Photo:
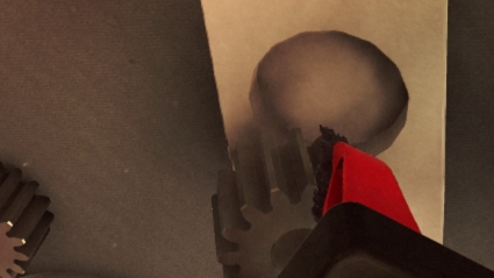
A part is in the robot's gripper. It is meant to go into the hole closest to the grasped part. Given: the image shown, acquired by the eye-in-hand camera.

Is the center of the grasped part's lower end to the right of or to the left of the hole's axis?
Left

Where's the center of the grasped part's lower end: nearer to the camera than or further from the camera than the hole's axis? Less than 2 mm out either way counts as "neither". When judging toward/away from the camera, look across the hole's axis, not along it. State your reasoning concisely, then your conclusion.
Leading end at [288, 192], hole at [327, 102]
Gap along the axis ≈ 17.8 mm
Pushed straight in, it lands at [298, 155]
Its miss has a component of 57.5 px further from the camera
Scale that way ≈ 2.9 px/mm
Offset = 57.5 / 2.9 = 19.8 mm
Final answer: Further

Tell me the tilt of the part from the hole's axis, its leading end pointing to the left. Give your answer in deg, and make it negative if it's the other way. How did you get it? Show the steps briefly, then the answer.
Leading end at [288, 192]
20 mm back along its center line: [298, 239]
If it were straight, that would be at [275, 240]
The difference has a component of 22.5 px to the right
At about 3.93 px/mm, that's 22.5 / 3.93 = 5.7 mm
Its rear end leans asin(5.7 / 20) = 17° that way, so its leading end points to the left
Final answer: 17

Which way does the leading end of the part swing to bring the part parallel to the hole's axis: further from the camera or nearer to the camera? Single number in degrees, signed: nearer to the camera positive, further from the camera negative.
5

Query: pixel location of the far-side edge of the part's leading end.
[275, 251]

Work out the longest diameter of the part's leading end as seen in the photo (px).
154 px

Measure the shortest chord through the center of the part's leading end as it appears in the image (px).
122 px

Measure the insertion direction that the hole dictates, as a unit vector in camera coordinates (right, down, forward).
[0.21, -0.62, 0.76]

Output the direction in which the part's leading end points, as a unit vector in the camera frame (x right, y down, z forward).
[-0.09, -0.59, 0.80]
